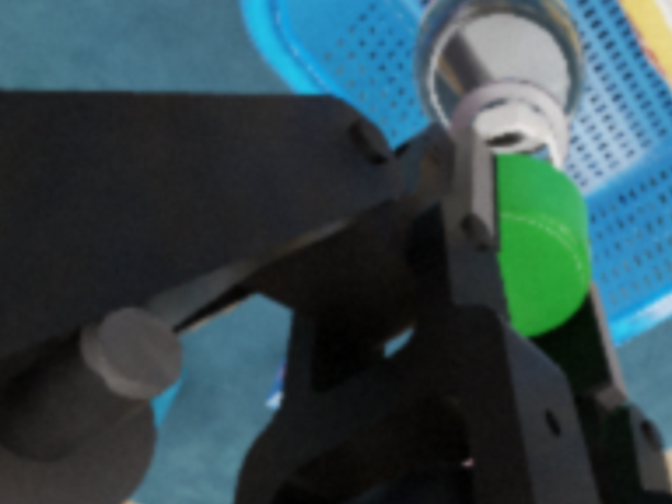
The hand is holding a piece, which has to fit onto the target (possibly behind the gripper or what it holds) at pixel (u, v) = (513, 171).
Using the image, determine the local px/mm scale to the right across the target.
4.0

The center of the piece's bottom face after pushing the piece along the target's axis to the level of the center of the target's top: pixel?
[503, 153]

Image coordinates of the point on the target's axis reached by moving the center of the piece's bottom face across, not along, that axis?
[523, 242]

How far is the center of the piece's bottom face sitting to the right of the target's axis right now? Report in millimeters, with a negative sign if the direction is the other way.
-1.9

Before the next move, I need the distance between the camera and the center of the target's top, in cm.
16.2 cm

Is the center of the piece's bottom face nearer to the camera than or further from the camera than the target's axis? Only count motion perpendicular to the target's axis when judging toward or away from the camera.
Nearer

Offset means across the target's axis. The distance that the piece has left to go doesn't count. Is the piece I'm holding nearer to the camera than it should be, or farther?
It's nearer than it should be.

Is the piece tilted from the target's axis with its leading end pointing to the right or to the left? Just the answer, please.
Right

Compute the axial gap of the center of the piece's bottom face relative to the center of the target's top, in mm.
34.1

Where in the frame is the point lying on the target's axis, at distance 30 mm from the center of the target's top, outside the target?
[522, 232]
